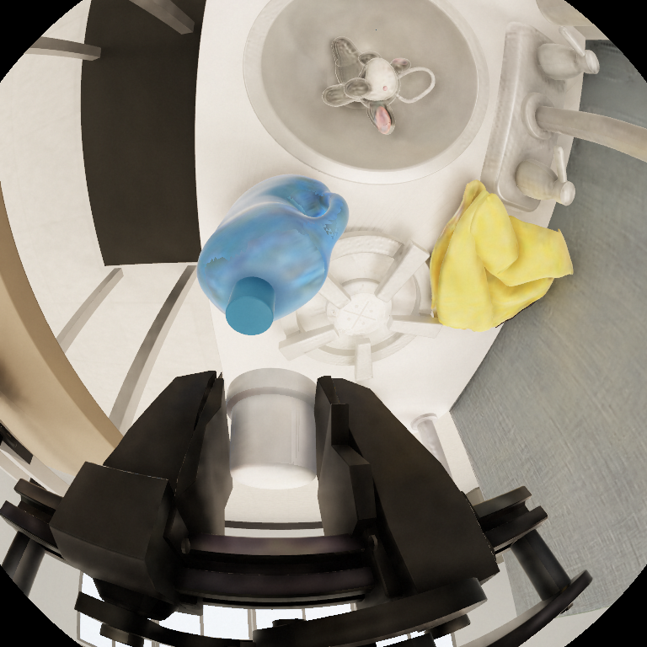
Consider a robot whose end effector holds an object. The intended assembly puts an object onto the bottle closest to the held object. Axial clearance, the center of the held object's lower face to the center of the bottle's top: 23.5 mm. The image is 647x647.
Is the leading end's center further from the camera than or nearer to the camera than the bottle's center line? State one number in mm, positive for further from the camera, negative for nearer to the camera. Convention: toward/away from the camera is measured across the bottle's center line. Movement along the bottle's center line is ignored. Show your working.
Leading end at [274, 396], bottle at [248, 317]
Gap along the axis ≈ 23.5 mm
Pushed straight on, it lands at [276, 338]
Its miss has a component of 17.5 px further from the camera
Scale that way ≈ 2.37 px/mm
Offset = 17.5 / 2.37 = 7.4 mm
Answer: +7.4
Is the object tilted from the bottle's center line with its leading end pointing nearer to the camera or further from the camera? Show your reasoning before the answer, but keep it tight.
If it were straight, the object would be seen about 54° from end-on
It's seen about 56° from end-on
Its rear end leans 56 - 54 = 2° further from the camera, so its leading end points nearer to the camera
Answer: Nearer
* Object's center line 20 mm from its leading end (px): [272, 465]
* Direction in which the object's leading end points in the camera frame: [-0.08, -0.65, 0.75]
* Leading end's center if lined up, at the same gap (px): [239, 375]
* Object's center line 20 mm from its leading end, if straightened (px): [273, 464]
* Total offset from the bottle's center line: 12.2 mm
